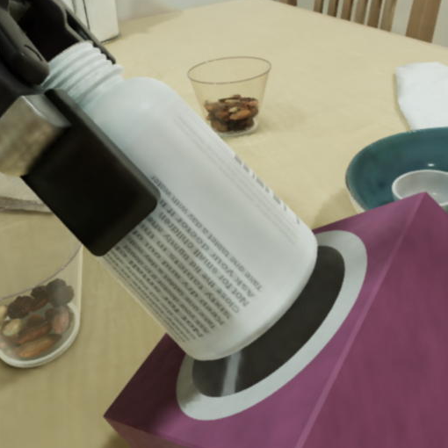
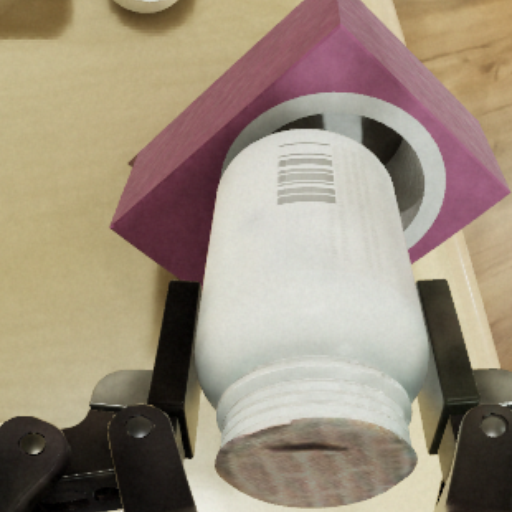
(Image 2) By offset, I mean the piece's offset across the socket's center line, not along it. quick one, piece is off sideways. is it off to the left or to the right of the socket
to the left
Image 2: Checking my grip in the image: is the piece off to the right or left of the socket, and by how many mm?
Left, 8.1 mm
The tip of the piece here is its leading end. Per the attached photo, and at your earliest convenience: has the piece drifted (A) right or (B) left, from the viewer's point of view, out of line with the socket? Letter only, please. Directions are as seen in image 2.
B
